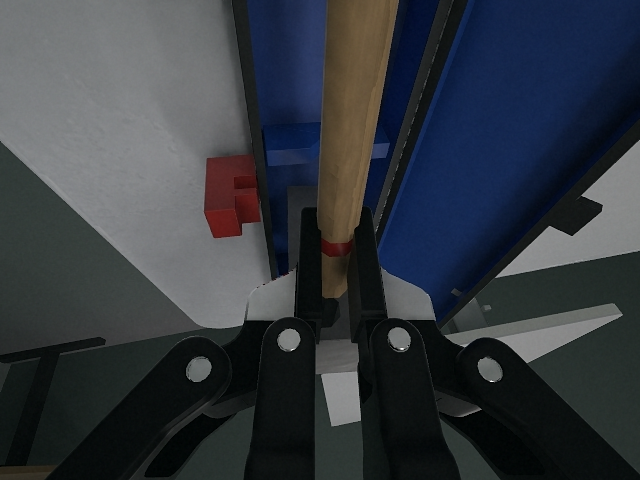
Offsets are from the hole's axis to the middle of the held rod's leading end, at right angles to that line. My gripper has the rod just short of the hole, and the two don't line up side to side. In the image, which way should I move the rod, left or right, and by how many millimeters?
Left, 1.5 mm
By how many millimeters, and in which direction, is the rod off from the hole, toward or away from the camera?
4.3 mm away from the camera
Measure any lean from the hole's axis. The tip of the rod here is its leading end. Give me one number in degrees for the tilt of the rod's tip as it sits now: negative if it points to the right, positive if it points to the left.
-3°
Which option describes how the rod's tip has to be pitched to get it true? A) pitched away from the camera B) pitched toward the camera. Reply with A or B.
A
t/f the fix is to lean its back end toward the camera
true
